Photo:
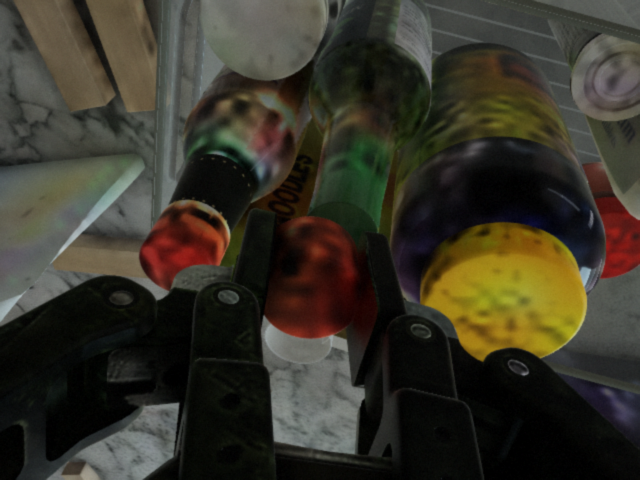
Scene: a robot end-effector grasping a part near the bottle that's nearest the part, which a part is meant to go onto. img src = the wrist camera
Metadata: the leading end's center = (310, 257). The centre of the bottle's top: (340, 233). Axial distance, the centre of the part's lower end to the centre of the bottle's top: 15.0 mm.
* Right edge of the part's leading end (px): (357, 264)
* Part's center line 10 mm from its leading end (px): (310, 279)
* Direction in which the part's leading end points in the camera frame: [0.00, -0.54, 0.84]
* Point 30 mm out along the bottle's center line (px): (325, 306)
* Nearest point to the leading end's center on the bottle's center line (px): (333, 267)
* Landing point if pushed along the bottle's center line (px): (319, 223)
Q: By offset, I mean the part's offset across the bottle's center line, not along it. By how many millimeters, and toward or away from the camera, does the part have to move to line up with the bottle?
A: 1.7 mm away from the camera.
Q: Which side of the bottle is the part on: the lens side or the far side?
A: the lens side
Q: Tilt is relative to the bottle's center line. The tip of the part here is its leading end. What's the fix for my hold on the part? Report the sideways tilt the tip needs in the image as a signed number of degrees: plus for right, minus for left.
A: 8°
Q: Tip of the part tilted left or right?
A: Left
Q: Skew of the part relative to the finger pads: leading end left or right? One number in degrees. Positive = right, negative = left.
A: 0
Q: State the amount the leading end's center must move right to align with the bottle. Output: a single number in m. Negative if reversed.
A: 0.0065
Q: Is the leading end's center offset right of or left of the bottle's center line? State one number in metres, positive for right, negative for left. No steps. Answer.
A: -0.0065
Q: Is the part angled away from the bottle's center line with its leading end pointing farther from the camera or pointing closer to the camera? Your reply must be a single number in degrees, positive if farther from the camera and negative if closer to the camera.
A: 6
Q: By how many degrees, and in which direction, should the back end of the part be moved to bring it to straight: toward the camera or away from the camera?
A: 6°, away from the camera
